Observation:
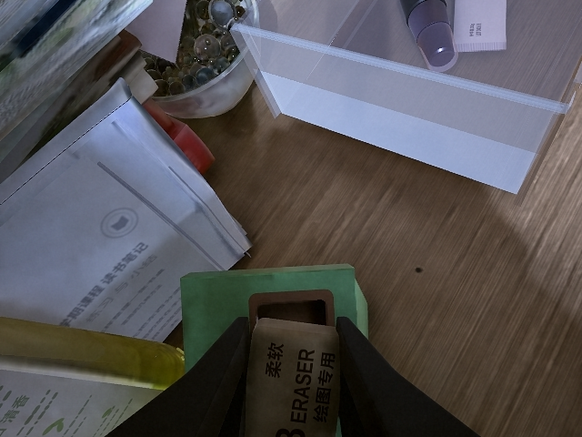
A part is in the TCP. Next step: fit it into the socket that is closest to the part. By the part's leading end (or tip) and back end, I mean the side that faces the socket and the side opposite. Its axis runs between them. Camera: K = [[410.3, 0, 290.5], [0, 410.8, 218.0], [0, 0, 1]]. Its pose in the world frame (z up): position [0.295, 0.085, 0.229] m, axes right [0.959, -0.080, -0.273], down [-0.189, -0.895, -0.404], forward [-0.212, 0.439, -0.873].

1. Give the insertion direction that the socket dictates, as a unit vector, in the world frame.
[-0.23, 0.43, -0.87]
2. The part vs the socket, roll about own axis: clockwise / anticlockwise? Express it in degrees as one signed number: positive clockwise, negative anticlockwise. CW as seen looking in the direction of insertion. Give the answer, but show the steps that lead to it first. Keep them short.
Across its leading end, its midline runs from [249, 382] to [333, 393]
Matched to the socket, that would run from [248, 390] to [334, 385]
So it's rolled about 10° clockwise
Answer: +10
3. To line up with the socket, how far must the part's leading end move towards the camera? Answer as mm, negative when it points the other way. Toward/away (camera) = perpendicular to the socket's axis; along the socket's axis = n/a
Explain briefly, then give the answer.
Leading end at [291, 388], socket at [294, 356]
Gap along the axis ≈ 28.5 mm
Pushed straight in, it lands at [289, 355]
Its miss has a component of 1.5 px nearer to the camera
Scale that way ≈ 2.8 px/mm
Offset = 1.5 / 2.8 = 0.5 mm
Answer: -0.5
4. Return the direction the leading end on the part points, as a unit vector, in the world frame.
[-0.21, 0.41, -0.89]
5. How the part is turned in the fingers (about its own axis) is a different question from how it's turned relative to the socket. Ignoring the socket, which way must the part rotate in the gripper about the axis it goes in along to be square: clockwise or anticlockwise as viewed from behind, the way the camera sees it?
anticlockwise
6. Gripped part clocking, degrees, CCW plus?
-8°
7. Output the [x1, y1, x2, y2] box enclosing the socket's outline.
[255, 299, 333, 414]
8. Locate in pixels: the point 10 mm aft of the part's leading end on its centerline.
[291, 402]
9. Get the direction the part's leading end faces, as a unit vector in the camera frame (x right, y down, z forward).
[0.01, 0.04, 1.00]
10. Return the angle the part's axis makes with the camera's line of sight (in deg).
20°
